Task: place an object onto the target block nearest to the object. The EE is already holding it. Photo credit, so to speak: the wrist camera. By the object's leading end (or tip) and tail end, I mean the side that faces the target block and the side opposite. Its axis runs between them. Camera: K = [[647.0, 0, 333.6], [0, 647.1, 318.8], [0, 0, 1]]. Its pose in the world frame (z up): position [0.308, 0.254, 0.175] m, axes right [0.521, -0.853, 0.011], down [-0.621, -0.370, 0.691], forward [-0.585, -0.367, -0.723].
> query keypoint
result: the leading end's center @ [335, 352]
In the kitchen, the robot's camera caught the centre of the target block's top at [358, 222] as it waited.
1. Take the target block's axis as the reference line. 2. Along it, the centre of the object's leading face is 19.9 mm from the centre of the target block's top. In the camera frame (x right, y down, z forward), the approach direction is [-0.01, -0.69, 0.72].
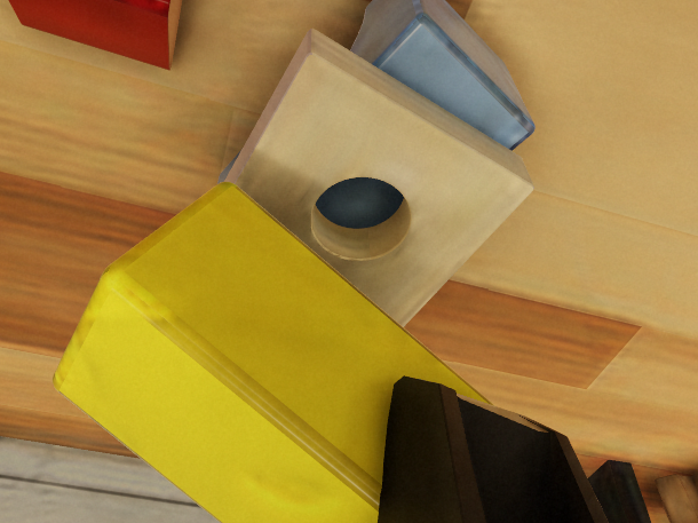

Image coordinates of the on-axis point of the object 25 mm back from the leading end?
[263, 459]
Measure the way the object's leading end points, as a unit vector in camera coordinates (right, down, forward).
[0.39, -0.54, 0.75]
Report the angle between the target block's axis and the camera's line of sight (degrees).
35°
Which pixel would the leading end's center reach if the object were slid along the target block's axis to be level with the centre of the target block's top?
[334, 274]
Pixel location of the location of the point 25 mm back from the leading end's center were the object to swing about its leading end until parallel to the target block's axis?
[337, 486]
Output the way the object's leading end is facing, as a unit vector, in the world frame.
[0.10, -0.41, -0.91]
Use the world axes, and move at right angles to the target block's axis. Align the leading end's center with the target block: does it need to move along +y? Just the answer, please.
Yes
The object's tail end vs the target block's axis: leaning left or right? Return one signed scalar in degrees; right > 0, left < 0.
-23
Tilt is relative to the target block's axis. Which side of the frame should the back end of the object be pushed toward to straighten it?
Right
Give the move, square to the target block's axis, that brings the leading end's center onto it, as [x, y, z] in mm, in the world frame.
[12.4, 2.5, 0.0]
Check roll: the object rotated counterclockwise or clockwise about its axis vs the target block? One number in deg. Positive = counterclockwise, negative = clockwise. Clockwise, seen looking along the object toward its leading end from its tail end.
-1
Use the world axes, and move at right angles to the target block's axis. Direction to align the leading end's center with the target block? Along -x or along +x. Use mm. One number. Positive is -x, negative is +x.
-12
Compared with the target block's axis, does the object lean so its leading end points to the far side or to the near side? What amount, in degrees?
Far side, 9°
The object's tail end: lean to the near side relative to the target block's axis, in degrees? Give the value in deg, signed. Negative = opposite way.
9
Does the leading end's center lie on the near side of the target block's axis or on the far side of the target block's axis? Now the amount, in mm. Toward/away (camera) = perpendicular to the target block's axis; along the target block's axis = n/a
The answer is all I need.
Far side, 12 mm
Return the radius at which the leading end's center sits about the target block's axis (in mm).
13 mm
